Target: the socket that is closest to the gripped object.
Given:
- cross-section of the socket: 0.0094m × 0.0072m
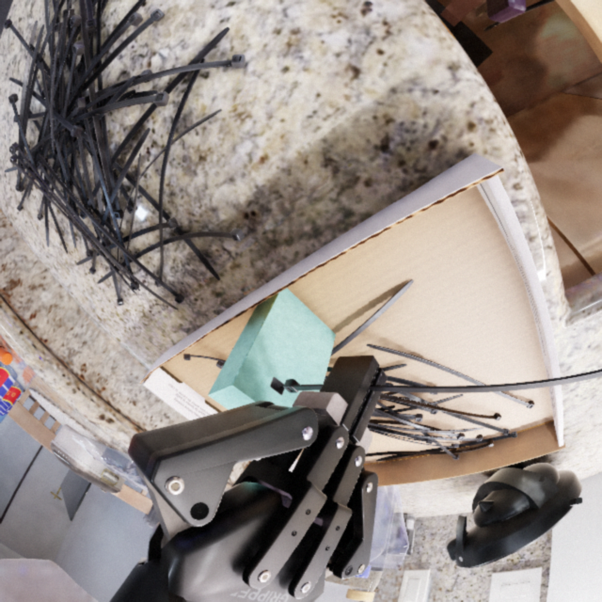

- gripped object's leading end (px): (287, 386)
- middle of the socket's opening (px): (277, 386)
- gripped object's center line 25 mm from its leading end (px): (320, 386)
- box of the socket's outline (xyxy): [270, 376, 285, 395]
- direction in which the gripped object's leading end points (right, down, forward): [-0.71, 0.19, 0.68]
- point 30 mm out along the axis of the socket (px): (313, 372)
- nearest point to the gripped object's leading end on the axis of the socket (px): (286, 382)
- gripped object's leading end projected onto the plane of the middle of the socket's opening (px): (278, 389)
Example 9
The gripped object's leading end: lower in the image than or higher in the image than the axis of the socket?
lower
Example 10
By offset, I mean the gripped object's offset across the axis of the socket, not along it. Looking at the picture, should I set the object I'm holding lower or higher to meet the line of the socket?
higher
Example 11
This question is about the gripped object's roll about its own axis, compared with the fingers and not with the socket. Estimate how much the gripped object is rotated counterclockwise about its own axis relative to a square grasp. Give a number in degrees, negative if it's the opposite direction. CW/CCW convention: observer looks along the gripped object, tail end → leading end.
5
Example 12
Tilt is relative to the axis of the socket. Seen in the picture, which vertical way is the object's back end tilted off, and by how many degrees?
Down, 14°
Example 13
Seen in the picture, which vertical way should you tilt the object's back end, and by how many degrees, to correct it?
Up, 14°
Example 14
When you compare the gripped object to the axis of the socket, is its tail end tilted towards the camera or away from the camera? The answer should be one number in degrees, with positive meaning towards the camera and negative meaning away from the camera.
3
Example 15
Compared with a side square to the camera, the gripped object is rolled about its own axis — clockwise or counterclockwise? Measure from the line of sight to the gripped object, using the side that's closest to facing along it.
clockwise
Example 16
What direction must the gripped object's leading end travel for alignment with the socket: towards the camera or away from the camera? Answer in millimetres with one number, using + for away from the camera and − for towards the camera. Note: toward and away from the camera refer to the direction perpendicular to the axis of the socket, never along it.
0.4
